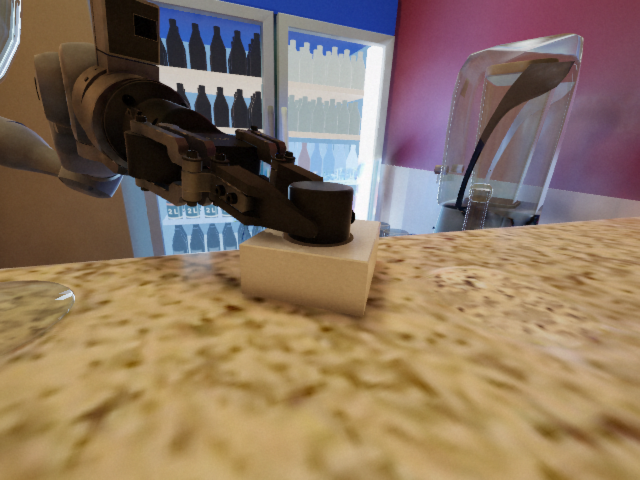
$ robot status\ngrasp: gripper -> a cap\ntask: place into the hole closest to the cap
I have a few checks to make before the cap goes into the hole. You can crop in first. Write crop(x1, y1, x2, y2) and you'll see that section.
crop(260, 160, 400, 300)
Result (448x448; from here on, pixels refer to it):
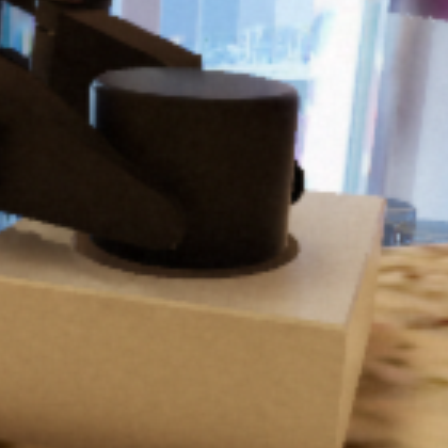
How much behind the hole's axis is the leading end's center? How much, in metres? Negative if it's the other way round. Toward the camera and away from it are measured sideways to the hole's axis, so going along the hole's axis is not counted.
0.000
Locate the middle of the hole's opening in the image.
[185, 239]
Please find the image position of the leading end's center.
[187, 235]
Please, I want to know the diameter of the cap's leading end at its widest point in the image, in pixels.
197 px
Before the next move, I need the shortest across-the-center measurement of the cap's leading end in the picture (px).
62 px
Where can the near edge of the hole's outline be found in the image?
[184, 279]
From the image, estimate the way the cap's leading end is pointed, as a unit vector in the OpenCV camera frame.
[-0.05, 0.94, 0.33]
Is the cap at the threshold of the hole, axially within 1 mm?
yes
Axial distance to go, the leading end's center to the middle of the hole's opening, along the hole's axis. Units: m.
0.001 m
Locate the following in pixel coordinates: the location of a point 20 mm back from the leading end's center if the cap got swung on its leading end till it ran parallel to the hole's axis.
[193, 108]
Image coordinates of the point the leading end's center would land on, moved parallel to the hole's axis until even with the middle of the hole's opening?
[187, 239]
